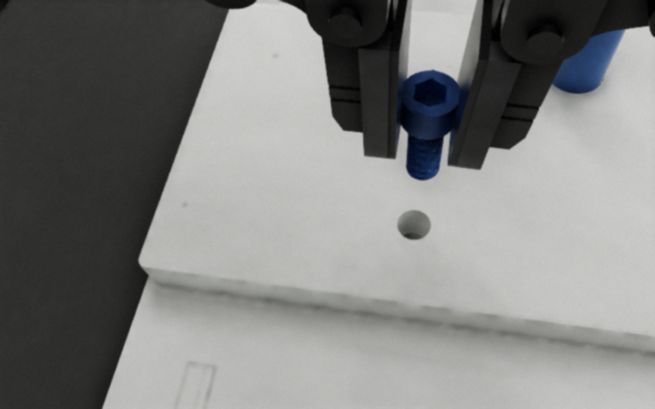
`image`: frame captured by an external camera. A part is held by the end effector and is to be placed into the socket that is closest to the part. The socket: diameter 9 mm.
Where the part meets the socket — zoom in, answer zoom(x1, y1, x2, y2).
zoom(340, 70, 530, 260)
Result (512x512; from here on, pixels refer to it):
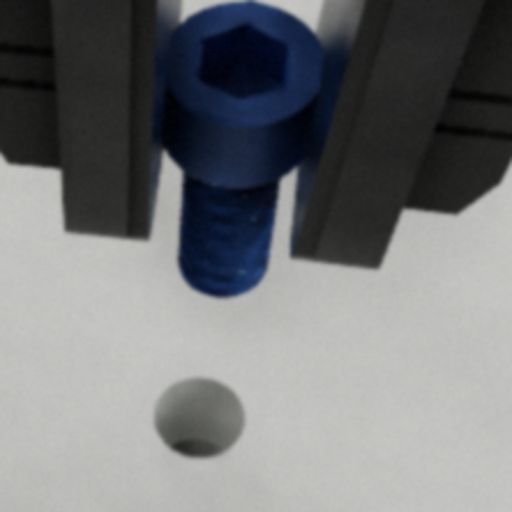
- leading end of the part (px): [222, 264]
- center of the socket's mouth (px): [199, 416]
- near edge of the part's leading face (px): [220, 301]
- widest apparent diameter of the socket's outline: 89 px
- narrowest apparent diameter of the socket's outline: 78 px
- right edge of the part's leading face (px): [268, 267]
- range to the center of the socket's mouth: 15.9 cm
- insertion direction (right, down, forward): [0.10, 0.49, 0.87]
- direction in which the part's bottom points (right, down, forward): [0.09, 0.50, 0.86]
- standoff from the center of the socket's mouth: 20 mm
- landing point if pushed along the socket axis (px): [214, 369]
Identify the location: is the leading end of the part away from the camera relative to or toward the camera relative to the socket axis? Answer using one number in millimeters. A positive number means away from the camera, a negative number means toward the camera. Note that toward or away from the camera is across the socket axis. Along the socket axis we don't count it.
6
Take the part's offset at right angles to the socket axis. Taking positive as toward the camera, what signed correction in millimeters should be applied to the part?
+6 mm
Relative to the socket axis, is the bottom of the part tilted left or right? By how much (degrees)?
left, 1 degree
